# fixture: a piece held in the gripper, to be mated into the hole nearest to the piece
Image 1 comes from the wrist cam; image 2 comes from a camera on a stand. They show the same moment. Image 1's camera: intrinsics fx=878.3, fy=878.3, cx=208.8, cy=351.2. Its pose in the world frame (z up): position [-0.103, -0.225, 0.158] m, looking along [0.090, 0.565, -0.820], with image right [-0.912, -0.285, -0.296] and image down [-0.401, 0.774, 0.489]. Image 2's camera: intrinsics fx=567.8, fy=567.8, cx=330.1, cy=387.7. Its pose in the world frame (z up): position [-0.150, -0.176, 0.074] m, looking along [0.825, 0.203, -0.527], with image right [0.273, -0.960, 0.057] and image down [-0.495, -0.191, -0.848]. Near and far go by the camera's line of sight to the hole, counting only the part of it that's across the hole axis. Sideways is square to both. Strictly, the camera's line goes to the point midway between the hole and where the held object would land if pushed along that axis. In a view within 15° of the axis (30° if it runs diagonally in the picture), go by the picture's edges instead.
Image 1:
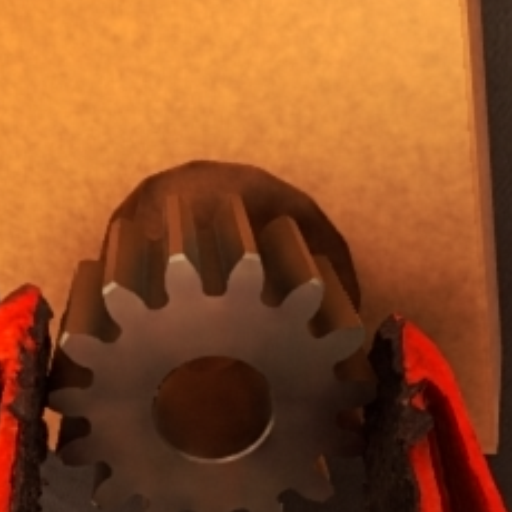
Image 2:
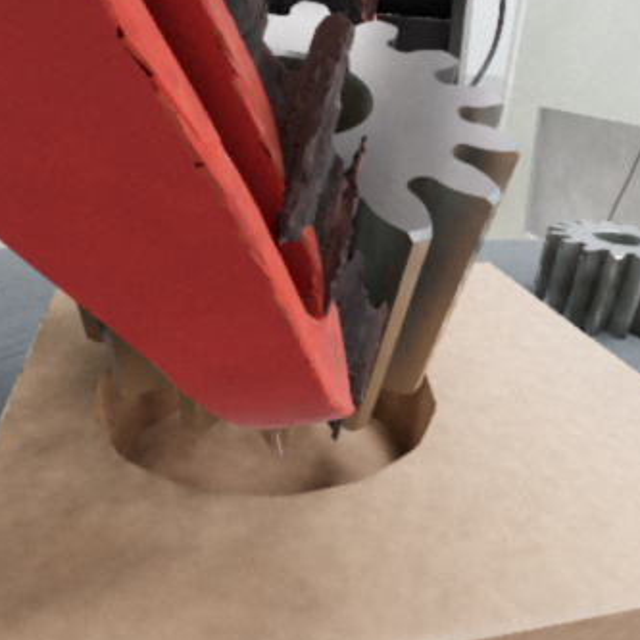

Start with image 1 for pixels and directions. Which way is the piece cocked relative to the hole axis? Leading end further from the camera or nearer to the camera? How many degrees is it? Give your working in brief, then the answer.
Leading end at [203, 327]
20 mm back along its center line: [211, 390]
If it were straight, that would be at [158, 397]
The difference has a component of 27.9 px nearer to the camera
At about 5.95 px/mm, that's 27.9 / 5.95 = 4.7 mm
Its back end leans asin(4.7 / 20) = 14° that way, so its leading end points further from the camera
Answer: further, 14°
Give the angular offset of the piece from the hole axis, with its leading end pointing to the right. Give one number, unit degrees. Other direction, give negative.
-16
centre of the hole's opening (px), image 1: [224, 291]
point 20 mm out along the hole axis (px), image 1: [185, 351]
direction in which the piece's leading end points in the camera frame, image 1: [-0.06, -0.44, 0.89]
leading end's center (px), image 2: [269, 298]
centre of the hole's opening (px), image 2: [269, 382]
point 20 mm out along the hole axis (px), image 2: [269, 235]
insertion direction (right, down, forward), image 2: [-0.06, 0.85, 0.53]
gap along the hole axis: 12.2 mm
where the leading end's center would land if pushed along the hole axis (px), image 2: [269, 383]
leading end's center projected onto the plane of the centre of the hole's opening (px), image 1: [226, 292]
